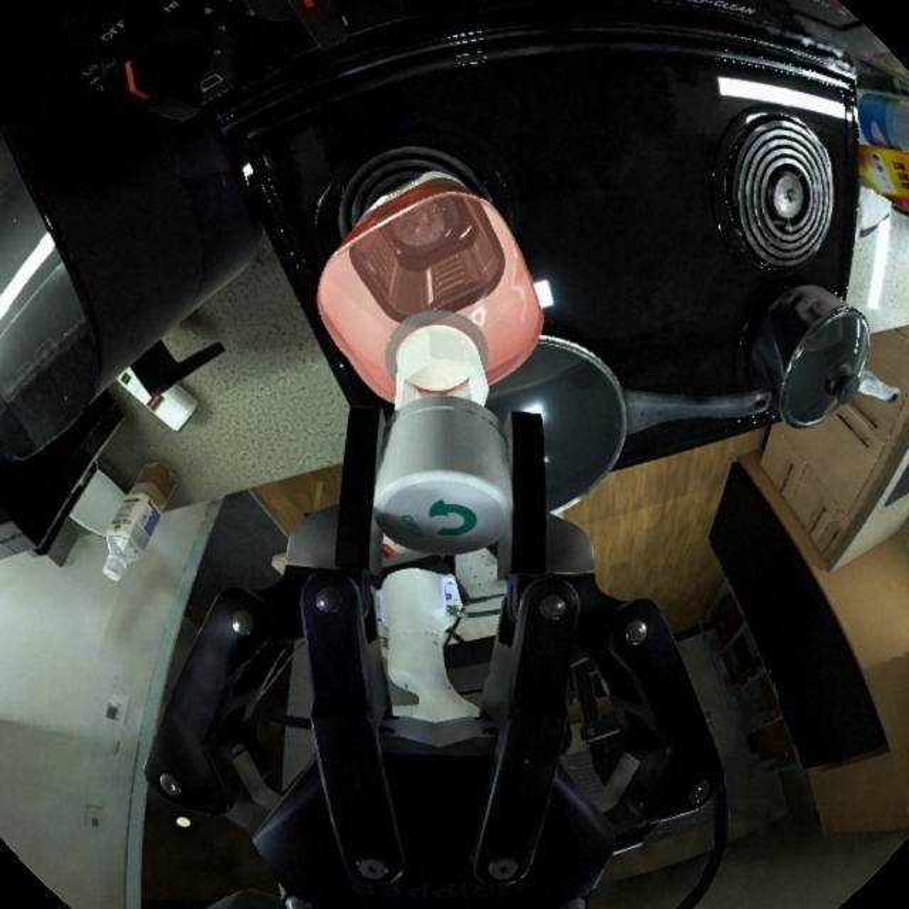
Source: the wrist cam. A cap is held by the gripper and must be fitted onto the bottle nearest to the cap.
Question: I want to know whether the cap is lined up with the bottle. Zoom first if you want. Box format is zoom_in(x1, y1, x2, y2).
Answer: zoom_in(300, 290, 590, 580)
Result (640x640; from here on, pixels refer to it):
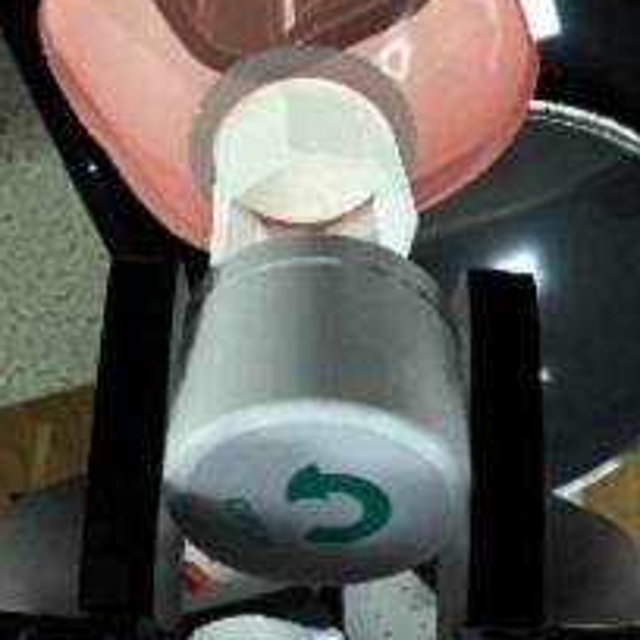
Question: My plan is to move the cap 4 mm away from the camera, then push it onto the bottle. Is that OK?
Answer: Not yet. That move goes the wrong way. Tilt the cap's back end 4.5° right and 3.8° towards the camera, pivoting on its leading end. Move the cap 4 mm towards the camera. Then push it straight on.
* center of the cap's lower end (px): [320, 344]
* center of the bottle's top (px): [314, 242]
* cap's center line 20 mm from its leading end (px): [317, 486]
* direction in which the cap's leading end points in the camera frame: [0.00, -0.71, 0.71]
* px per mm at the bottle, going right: 8.1
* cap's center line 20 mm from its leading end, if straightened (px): [332, 476]
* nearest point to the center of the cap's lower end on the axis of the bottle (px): [321, 316]
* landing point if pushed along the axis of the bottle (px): [313, 269]
